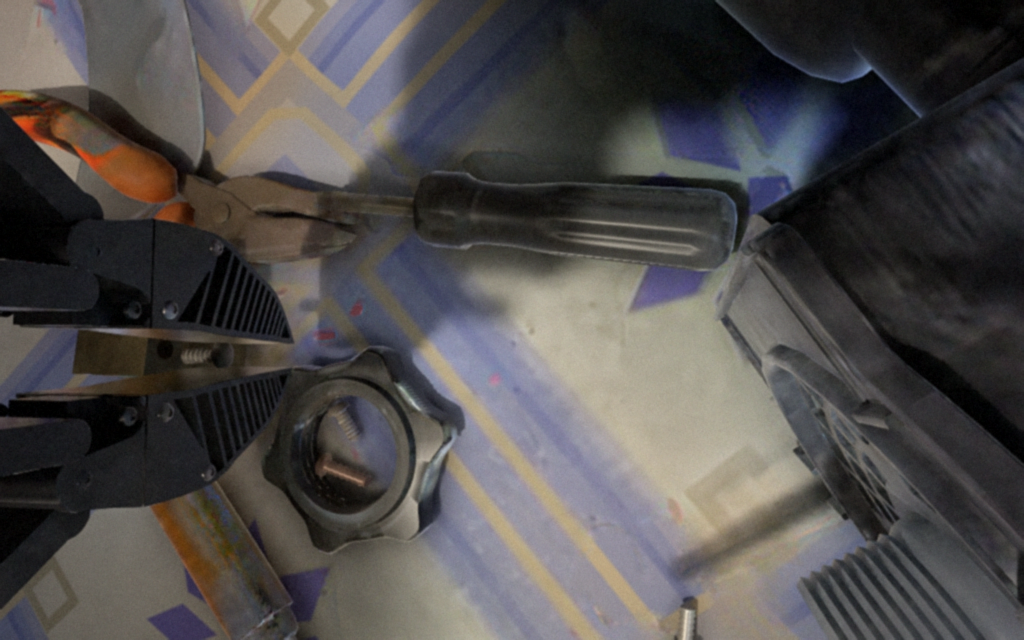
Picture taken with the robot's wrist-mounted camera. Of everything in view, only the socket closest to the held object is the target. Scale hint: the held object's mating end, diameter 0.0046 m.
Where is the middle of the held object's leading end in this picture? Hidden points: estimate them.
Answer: (181,356)
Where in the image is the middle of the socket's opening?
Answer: (165,349)
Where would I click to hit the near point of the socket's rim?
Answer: (156,349)
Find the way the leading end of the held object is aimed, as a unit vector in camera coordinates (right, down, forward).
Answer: [-0.98, 0.05, 0.19]
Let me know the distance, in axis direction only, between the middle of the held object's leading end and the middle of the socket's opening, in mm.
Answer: 11.3
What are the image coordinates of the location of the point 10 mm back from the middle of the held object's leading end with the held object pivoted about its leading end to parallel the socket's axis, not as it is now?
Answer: (208,357)
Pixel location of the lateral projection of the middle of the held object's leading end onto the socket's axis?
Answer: (194,350)
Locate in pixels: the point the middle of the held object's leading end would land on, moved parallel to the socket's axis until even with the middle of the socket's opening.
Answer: (151,355)
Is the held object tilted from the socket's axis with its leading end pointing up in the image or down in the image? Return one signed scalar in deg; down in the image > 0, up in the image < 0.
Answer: +3
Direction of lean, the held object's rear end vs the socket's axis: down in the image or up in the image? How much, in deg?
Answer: 3° up
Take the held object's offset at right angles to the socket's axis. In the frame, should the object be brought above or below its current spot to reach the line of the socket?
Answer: Above
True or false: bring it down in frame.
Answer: False
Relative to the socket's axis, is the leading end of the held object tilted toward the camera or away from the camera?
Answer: Toward
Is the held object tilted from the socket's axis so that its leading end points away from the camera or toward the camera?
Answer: Toward
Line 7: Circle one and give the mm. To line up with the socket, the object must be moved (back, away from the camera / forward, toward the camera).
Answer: Back, away from the camera, 4.7 mm
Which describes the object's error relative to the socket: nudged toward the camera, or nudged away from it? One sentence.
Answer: It's nudged toward the camera.
